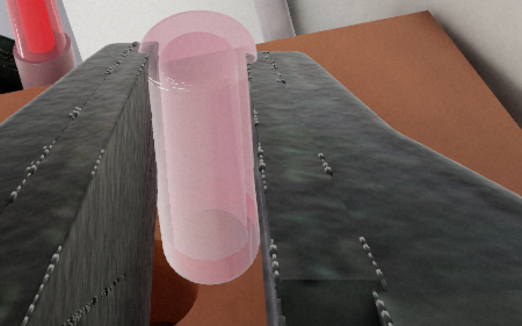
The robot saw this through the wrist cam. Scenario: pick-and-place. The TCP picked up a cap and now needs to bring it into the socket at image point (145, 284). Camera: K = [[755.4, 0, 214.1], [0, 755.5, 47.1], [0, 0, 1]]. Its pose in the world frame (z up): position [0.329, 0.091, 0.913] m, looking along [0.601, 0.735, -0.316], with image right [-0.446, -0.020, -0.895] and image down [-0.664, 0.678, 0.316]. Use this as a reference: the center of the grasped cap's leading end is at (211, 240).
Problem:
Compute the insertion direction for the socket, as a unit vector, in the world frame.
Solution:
[-0.13, 0.99, 0.00]
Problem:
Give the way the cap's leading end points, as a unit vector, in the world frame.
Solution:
[-0.07, 1.00, -0.03]
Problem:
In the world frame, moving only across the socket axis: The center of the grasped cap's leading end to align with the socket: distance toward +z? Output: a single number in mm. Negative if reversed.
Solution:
10
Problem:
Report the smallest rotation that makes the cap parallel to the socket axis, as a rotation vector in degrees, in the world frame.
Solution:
[2, 0, 3]
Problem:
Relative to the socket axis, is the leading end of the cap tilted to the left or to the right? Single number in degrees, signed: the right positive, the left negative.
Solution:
0
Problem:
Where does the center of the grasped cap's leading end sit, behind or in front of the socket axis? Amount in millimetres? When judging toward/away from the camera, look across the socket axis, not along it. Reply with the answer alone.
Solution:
3 mm behind
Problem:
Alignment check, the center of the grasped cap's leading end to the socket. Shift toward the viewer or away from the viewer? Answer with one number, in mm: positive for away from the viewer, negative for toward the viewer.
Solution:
-3
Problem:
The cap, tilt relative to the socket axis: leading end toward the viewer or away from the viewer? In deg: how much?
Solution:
4° away
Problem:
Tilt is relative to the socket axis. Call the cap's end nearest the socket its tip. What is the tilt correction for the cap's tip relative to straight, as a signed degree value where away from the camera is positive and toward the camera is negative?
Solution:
-4°
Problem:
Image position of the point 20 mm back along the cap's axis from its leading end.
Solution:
(204, 154)
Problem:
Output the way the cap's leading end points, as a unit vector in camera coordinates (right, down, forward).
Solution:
[0.04, 0.71, 0.70]
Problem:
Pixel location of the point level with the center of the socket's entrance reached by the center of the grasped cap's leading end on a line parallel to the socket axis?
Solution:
(212, 255)
